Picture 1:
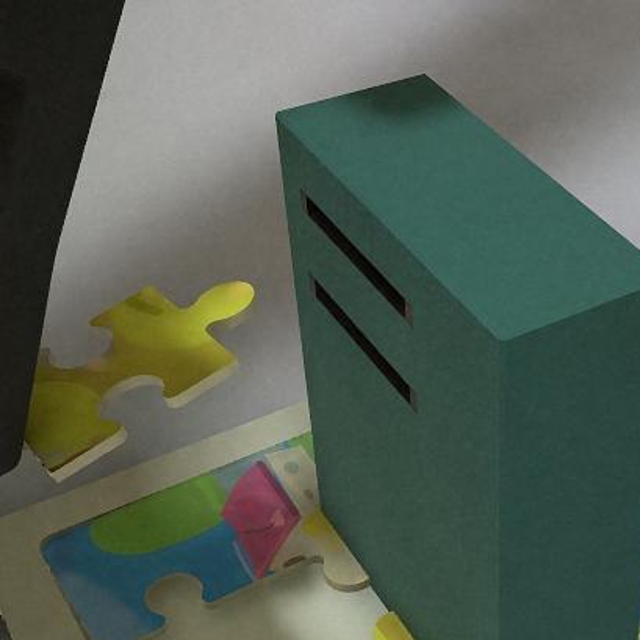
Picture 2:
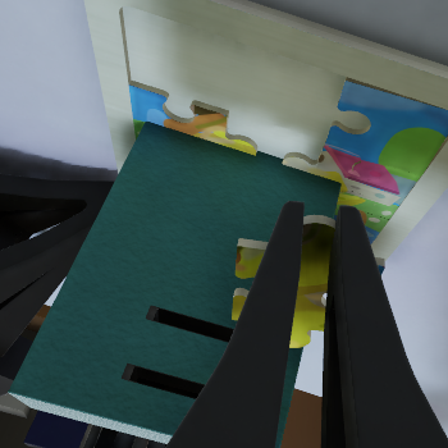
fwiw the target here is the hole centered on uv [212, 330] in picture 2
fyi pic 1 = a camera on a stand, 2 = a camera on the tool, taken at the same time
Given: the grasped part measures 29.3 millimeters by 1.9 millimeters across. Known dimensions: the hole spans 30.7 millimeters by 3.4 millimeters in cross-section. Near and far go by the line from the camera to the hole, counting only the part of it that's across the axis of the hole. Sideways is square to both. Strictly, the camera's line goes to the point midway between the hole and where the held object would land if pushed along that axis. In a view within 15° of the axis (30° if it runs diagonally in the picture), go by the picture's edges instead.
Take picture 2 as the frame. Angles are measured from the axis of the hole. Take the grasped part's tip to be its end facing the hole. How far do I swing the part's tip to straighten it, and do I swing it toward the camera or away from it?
9.7°, away from the camera
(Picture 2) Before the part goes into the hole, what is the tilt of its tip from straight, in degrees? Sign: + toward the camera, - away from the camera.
+9.7°
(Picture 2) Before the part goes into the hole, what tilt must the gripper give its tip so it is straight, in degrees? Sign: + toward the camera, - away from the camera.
-9.7°
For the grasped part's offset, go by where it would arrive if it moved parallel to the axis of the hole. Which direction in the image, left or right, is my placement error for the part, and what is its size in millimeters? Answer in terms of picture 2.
Right, 19.0 mm
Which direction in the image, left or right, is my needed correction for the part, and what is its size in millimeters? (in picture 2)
Left, 19.0 mm
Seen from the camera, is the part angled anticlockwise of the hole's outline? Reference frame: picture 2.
Yes
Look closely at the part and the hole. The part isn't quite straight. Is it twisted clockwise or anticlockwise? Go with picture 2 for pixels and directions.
anticlockwise
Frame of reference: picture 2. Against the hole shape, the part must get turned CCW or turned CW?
CW
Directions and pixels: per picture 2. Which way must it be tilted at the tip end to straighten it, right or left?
left
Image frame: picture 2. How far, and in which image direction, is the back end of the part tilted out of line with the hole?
8.3° to the left
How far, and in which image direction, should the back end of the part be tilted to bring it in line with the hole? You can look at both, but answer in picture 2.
8.3° to the right
